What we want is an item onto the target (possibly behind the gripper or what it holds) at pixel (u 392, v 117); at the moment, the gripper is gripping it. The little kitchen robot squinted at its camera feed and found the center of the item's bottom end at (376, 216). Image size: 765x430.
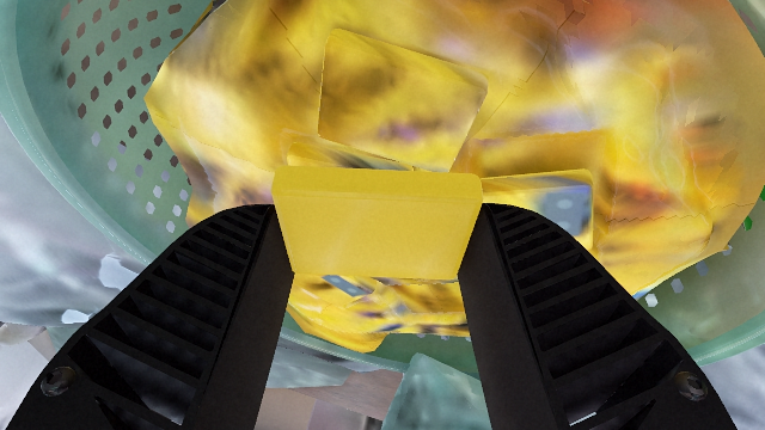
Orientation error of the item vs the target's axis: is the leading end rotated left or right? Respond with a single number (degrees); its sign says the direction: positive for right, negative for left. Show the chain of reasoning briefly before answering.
Leading end at (376, 216)
10 mm back along its center line: (374, 254)
If it were straight, that would be at (365, 253)
The difference has a component of 9.0 px right
At about 4.82 px/mm, that's 9.0 / 4.82 = 1.9 mm
Its back end leans asin(1.9 / 10) = 11° that way, so its leading end points left
So: -11
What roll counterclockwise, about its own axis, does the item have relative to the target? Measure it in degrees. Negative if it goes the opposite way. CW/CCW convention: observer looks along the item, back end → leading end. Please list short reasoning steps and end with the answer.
Across its leading end, its midline runs from (286, 212) to (466, 220)
Matched to the target, that would run from (285, 203) to (462, 228)
So it's rolled about 9° counterclockwise
So: +9
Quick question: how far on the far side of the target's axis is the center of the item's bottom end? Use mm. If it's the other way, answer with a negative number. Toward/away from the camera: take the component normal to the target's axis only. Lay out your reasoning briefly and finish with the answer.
Leading end at (376, 216), target at (392, 117)
Gap along the axis ≈ 30.4 mm
Pushed straight on, it lands at (402, 127)
Its miss has a component of 6.7 px away from the camera
Scale that way ≈ 2.94 px/mm
Offset = 6.7 / 2.94 = 2.3 mm
So: +2.3
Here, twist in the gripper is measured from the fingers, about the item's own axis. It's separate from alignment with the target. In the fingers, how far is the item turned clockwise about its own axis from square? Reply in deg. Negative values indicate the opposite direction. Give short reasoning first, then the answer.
Across its leading end, its midline runs from (286, 212) to (466, 220)
Square in the fingers, that would run from (286, 213) to (466, 218)
So it's rolled about 2° clockwise
So: +2
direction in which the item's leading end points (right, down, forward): [0.03, -0.80, 0.61]
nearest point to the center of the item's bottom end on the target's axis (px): (364, 206)
